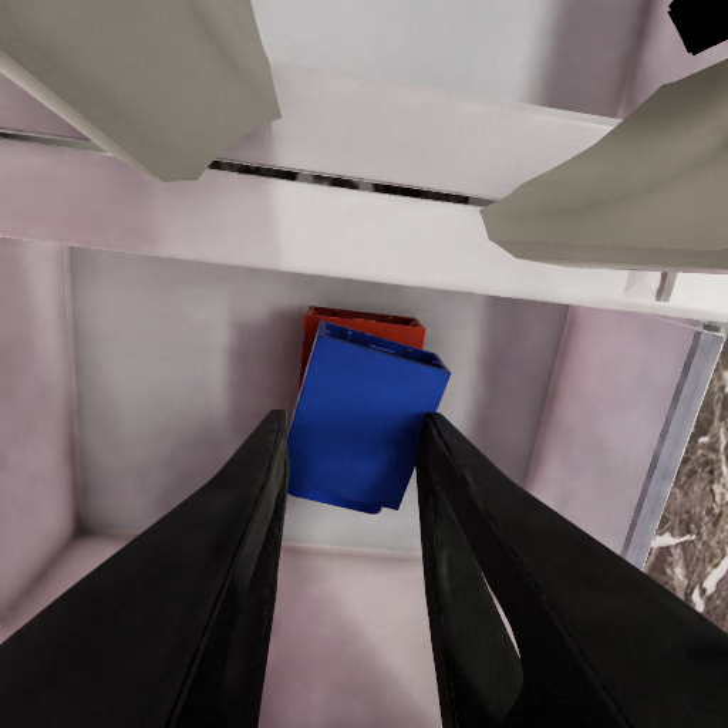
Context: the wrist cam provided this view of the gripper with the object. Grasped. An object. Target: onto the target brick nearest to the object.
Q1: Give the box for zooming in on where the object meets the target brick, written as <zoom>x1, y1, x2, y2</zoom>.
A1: <zoom>220, 250, 560, 590</zoom>
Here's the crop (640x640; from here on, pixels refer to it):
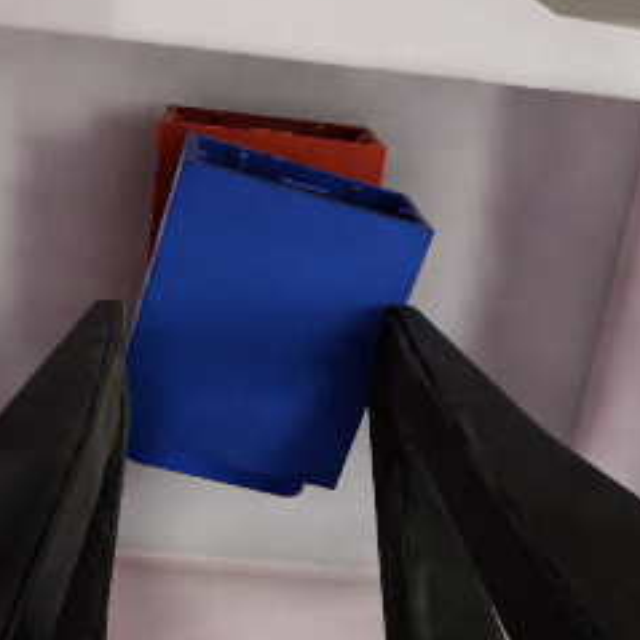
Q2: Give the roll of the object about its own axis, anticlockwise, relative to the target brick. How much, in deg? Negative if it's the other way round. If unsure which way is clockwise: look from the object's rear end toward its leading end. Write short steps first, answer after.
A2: Across its leading end, its midline runs from (150, 259) to (362, 316)
Matched to the target brick, that would run from (147, 277) to (367, 298)
So it's rolled about 10° clockwise
So: -10
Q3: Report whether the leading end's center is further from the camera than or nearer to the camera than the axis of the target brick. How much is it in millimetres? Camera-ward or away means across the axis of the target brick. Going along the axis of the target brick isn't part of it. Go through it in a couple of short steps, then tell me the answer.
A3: Leading end at (258, 288), target brick at (258, 265)
Gap along the axis ≈ 1.7 mm
Pushed straight on, it lands at (258, 283)
Its miss has a component of 18.3 px further from the camera
Scale that way ≈ 6.52 px/mm
Offset = 18.3 / 6.52 = 2.8 mm
So: 2.8 mm further
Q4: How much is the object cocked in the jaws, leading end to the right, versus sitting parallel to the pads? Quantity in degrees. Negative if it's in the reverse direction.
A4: 0
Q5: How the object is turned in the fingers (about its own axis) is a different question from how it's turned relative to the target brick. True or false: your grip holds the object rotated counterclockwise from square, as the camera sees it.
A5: False
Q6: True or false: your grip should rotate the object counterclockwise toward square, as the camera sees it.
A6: True
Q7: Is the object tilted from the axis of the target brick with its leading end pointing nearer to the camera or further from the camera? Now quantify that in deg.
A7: 2 degrees nearer
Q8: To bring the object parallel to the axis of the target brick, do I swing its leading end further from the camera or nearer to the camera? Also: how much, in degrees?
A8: 2 degrees further
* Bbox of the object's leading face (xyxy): [116, 130, 408, 427]
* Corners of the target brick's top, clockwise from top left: (158, 119), (390, 146), (347, 397), (134, 377)
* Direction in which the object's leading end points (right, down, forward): [-0.06, -0.30, 0.95]
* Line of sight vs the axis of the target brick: 20 degrees
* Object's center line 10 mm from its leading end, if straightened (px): (261, 315)
